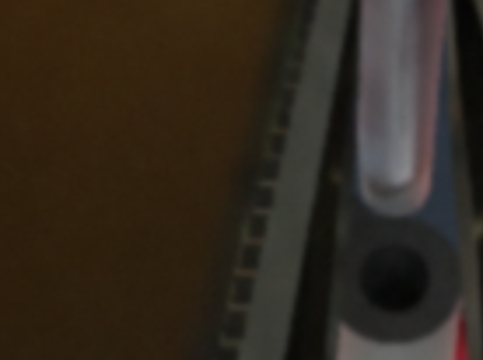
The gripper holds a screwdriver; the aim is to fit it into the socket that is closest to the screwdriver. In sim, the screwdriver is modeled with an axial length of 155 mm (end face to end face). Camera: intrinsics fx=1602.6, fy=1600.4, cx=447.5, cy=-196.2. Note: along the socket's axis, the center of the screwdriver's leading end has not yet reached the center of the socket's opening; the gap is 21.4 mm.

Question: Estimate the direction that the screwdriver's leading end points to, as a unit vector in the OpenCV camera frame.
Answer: [-0.03, 0.48, 0.87]

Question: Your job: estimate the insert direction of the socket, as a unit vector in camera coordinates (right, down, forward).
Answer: [-0.05, 0.66, 0.75]

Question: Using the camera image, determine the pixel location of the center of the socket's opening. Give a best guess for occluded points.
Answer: (394, 277)

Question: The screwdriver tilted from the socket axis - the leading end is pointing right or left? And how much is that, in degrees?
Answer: Right, 1 degree

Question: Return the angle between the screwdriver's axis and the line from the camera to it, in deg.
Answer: 16 degrees

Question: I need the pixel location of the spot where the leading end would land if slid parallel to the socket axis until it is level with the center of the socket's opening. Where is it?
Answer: (390, 274)

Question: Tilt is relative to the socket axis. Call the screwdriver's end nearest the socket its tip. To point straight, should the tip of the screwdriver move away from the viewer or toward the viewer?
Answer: toward

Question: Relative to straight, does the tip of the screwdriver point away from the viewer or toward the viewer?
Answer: away

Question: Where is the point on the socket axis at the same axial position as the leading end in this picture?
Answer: (399, 185)

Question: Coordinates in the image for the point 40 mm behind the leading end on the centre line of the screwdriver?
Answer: (397, 44)

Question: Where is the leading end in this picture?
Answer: (395, 182)

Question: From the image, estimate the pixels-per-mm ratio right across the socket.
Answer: 8.9

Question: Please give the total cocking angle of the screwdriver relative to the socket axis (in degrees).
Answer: 12 degrees
